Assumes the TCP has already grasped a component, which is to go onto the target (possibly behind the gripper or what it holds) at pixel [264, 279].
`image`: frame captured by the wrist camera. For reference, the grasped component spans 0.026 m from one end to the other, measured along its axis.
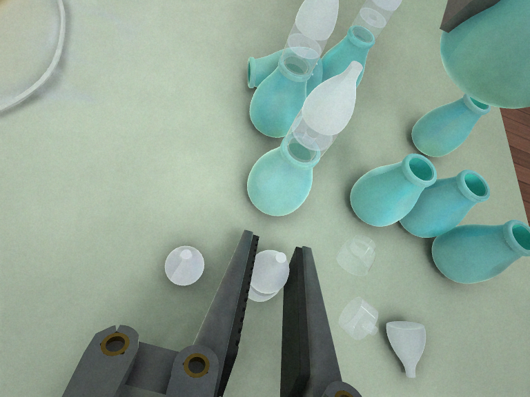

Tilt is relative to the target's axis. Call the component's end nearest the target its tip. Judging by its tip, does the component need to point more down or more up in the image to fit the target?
up
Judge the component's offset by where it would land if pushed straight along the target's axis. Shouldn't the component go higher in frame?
No
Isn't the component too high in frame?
Yes
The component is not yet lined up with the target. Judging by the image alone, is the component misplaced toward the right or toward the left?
Toward the left
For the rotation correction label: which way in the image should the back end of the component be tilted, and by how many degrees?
Right, 2°
